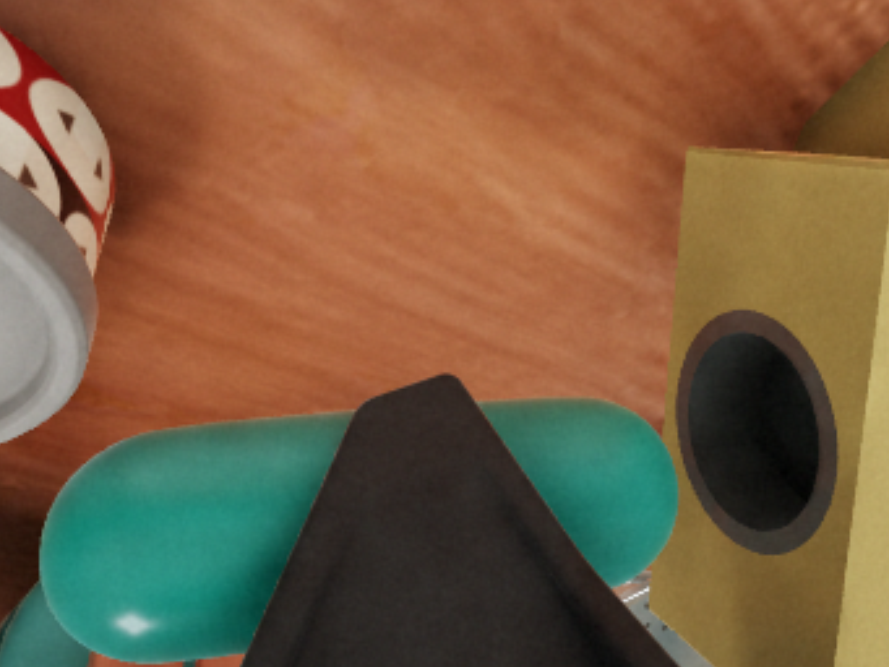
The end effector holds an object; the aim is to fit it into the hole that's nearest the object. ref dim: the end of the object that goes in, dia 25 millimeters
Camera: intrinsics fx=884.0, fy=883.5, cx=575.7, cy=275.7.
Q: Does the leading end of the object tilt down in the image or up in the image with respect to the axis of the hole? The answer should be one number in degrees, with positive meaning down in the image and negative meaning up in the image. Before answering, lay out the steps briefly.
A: Leading end at (667, 482)
50 mm back along its center line: (272, 529)
If it were straight, that would be at (280, 548)
The difference has a component of 19.1 px up in the image
At about 9.37 px/mm, that's 19.1 / 9.37 = 2.0 mm
Its back end leans asin(2.0 / 50) = 2° that way, so its leading end points down in the image
Answer: 2

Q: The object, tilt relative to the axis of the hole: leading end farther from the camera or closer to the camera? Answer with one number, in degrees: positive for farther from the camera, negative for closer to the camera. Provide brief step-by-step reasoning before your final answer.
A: If it were straight, the object would be seen about 56° from end-on
It's seen about 64° from end-on
Its back end leans 64 - 56 = 8° farther from the camera, so its leading end points closer to the camera
Answer: -8
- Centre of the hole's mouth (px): (747, 430)
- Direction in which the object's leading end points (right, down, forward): [0.93, -0.03, 0.35]
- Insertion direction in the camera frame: [0.87, -0.03, 0.49]

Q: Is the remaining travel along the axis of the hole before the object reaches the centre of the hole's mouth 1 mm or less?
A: No
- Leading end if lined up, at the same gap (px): (658, 443)
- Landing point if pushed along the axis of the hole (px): (756, 466)
